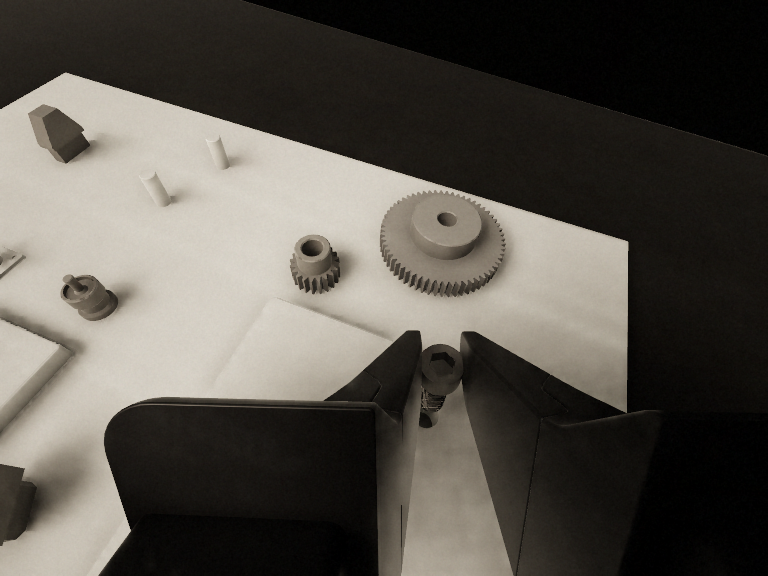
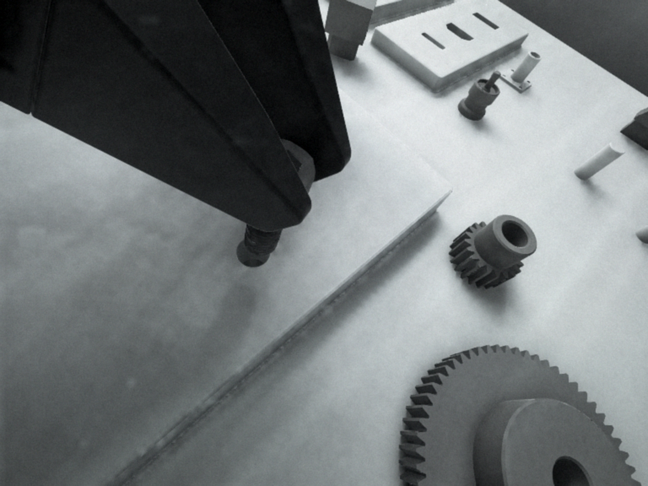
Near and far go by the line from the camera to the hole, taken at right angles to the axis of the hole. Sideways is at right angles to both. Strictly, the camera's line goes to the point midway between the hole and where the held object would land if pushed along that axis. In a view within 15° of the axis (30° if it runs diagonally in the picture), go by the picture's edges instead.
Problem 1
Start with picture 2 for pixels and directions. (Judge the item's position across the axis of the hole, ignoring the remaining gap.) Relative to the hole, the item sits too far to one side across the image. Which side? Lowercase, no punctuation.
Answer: right

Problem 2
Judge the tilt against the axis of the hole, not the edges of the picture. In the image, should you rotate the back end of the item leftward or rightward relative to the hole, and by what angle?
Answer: Leftward, 5°

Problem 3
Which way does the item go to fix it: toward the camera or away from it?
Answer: Away from the camera, 2 mm.
